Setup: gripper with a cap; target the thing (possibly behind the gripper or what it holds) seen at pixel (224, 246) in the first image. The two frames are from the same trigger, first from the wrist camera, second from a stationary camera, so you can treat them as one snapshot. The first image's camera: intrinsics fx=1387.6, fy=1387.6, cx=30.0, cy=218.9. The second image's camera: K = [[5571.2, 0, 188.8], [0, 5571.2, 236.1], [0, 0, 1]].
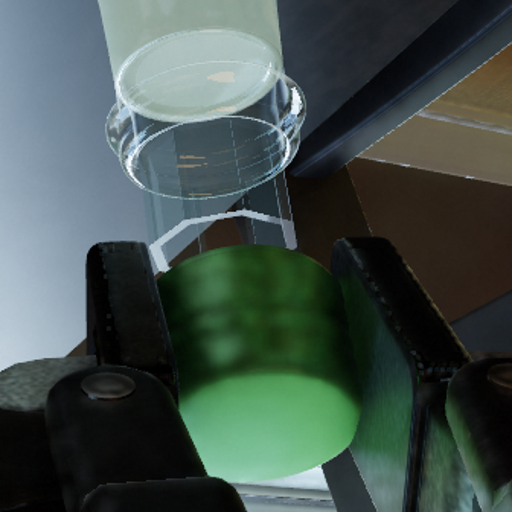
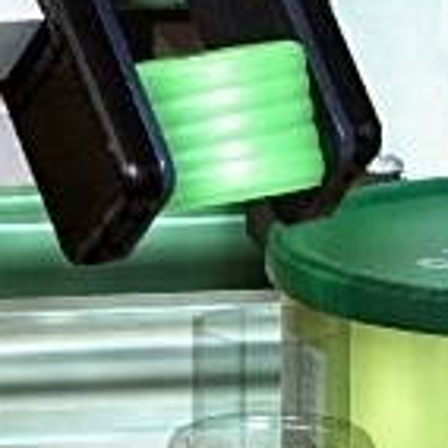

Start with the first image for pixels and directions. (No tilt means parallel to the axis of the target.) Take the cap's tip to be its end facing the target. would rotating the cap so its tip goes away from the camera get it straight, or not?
no
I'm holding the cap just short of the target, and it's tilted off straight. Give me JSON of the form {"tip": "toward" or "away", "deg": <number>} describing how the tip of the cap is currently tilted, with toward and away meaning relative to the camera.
{"tip": "away", "deg": 14}
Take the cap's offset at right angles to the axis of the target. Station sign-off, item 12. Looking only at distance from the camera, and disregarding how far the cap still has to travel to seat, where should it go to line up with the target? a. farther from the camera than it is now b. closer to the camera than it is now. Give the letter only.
a
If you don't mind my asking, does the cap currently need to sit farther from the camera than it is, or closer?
farther
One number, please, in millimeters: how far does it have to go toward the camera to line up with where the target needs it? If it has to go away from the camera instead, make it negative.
-9.8 mm
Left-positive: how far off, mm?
-0.8 mm
